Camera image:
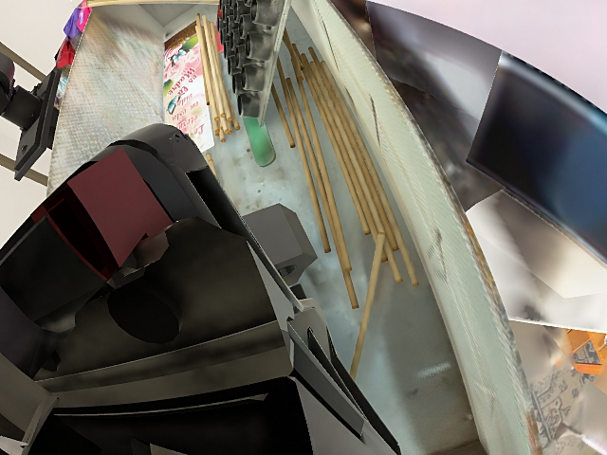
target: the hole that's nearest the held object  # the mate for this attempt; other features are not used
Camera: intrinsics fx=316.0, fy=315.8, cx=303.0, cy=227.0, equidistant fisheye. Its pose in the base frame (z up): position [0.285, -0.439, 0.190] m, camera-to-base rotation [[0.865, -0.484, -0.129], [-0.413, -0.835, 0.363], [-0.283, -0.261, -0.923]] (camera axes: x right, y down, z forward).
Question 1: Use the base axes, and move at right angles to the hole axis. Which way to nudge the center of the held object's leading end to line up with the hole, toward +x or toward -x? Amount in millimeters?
2.2 mm +x

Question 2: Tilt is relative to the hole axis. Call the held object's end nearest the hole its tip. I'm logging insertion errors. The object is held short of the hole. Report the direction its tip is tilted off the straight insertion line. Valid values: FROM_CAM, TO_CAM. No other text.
TO_CAM

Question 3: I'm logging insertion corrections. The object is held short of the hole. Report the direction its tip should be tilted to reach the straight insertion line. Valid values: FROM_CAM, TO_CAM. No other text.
FROM_CAM
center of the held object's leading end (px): [290, 288]

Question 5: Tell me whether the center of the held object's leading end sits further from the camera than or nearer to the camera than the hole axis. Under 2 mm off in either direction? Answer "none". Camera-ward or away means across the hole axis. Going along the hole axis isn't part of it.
further

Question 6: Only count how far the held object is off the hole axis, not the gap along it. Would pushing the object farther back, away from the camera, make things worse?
Yes
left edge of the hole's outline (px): [269, 278]
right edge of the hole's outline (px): [296, 266]

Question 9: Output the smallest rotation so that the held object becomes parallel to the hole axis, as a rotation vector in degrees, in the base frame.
[-8, 0, 2]
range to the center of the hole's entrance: 13.4 cm
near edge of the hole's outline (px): [280, 268]
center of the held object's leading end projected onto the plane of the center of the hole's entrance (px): [285, 277]
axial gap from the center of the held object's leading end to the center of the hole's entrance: 5.6 mm

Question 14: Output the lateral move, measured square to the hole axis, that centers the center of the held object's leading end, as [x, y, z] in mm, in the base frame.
[2.2, 0.0, 8.6]

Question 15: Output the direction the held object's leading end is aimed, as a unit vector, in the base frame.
[0.04, 0.99, 0.13]
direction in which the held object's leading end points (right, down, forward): [-0.42, -0.88, 0.23]
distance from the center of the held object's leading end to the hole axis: 8.9 mm
